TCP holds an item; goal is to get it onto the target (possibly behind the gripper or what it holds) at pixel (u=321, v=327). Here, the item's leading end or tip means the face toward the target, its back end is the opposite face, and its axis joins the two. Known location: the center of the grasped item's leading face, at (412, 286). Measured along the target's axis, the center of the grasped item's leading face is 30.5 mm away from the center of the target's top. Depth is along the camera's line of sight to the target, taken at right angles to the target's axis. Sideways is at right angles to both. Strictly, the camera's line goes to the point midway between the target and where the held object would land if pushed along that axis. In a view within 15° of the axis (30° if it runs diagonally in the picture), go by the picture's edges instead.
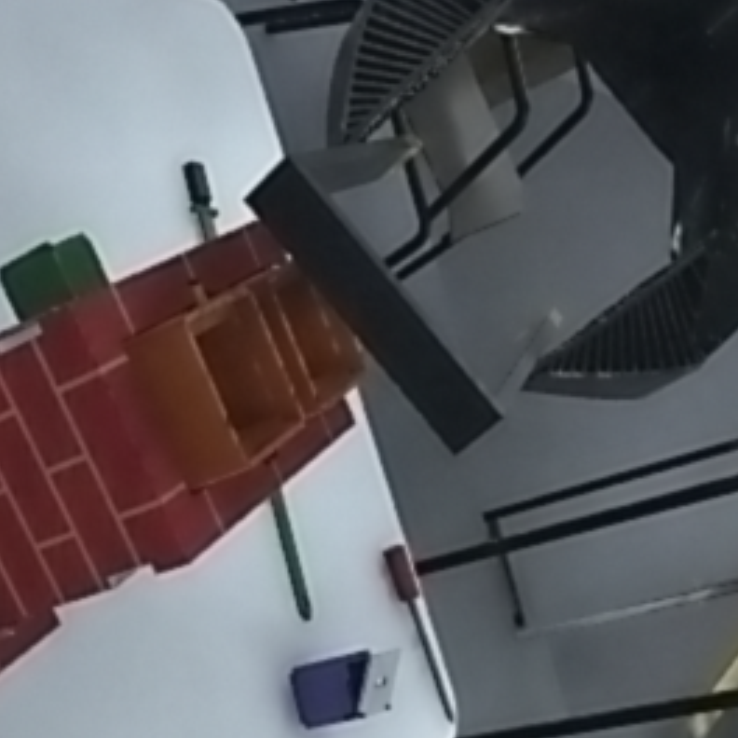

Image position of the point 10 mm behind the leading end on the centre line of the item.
(440, 260)
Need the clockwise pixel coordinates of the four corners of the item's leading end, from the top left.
(242, 200), (383, 165), (529, 344), (454, 456)
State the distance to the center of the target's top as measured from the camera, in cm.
40.0 cm
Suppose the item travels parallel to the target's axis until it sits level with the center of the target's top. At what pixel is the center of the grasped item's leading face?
(320, 326)
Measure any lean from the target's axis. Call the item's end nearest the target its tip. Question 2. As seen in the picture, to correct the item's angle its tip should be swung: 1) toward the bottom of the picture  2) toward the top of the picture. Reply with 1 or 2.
2
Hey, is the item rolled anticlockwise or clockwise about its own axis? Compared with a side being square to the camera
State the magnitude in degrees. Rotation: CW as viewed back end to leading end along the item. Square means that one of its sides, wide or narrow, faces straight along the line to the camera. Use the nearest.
1.6° clockwise
